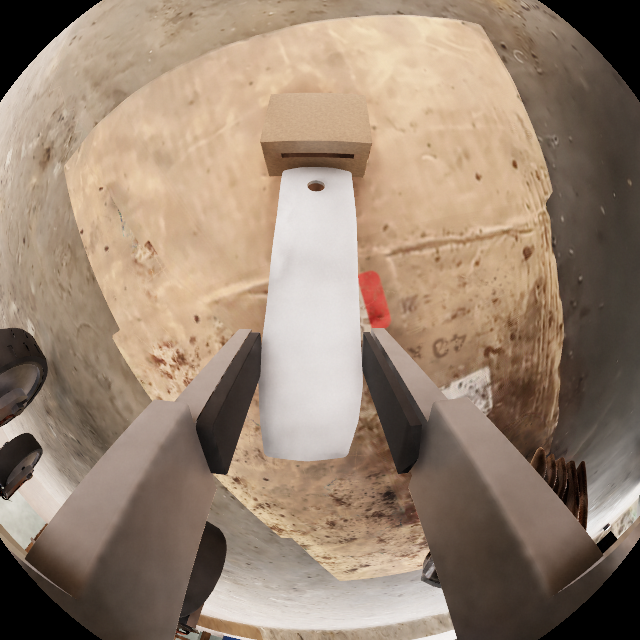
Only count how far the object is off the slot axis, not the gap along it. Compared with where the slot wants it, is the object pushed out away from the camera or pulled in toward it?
Pushed out

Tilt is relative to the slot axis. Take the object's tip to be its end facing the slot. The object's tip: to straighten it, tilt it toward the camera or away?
Toward, by 13°.

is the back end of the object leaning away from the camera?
no
